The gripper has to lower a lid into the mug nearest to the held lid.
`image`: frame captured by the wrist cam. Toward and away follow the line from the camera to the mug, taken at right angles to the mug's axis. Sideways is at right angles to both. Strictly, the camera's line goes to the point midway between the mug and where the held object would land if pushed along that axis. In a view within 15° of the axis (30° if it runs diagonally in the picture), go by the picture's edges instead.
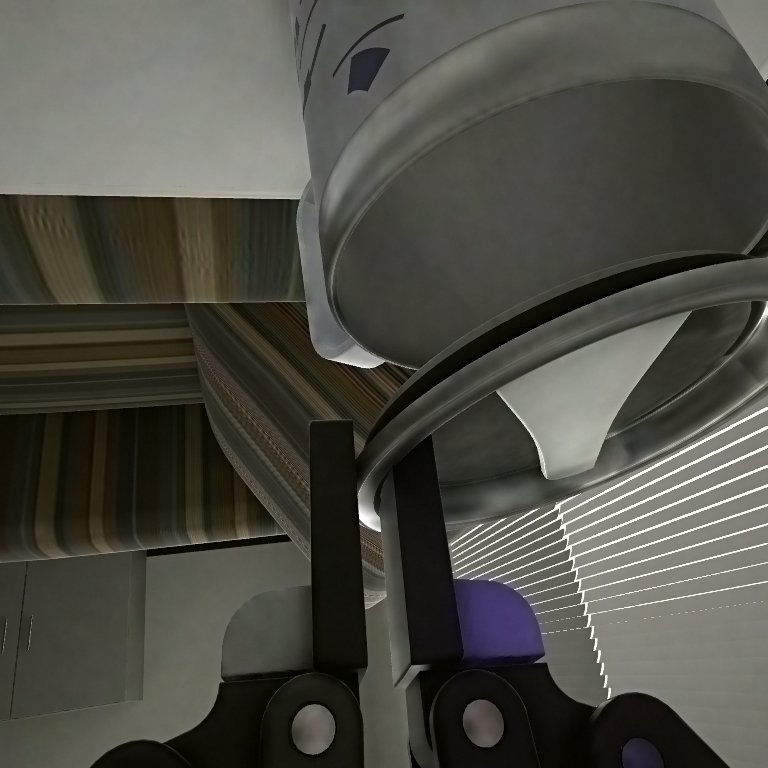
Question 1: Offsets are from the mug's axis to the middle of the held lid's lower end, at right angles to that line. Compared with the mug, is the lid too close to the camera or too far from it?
Too far
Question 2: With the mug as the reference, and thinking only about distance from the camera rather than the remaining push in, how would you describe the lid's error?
Further from the camera than the target
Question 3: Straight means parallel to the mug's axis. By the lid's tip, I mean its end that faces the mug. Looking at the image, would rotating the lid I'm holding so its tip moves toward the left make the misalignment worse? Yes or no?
Yes
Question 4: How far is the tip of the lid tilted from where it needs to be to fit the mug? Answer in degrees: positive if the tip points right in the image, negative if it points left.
-9.1°
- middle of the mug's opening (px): [547, 271]
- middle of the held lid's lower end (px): [559, 392]
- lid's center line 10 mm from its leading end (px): [582, 436]
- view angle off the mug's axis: 57.9°
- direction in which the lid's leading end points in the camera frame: [-0.30, -0.84, 0.46]
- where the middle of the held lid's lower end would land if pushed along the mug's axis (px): [529, 295]
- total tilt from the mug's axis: 9.2°
